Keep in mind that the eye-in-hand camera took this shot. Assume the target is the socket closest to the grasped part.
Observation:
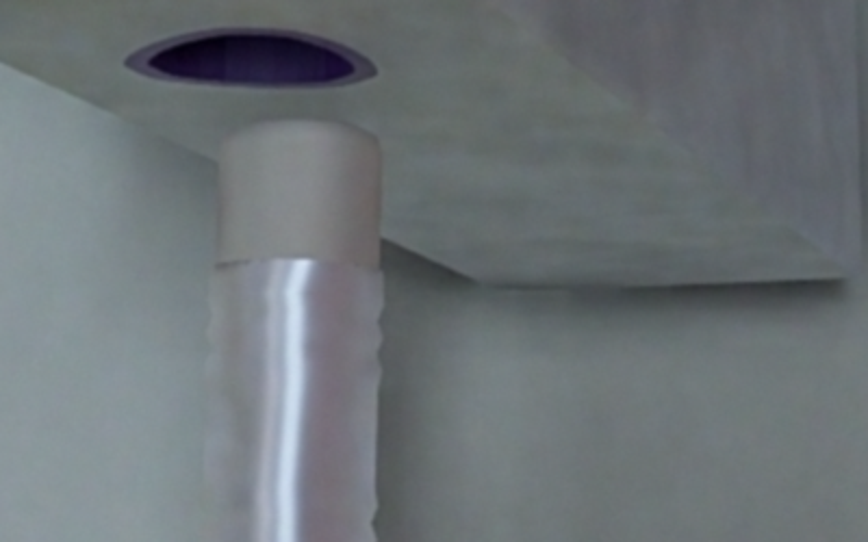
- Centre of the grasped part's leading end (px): (303, 125)
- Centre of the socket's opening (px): (252, 61)
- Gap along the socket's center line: 2.7 mm
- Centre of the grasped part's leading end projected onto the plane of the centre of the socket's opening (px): (305, 62)
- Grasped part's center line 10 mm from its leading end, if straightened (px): (296, 369)

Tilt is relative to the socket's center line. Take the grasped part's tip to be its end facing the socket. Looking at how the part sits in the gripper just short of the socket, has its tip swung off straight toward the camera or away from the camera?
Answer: Its tip has swung 4.0° toward the camera.

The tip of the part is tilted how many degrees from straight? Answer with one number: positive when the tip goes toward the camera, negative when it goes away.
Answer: +4.0°
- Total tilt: 4.1°
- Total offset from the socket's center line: 2.2 mm
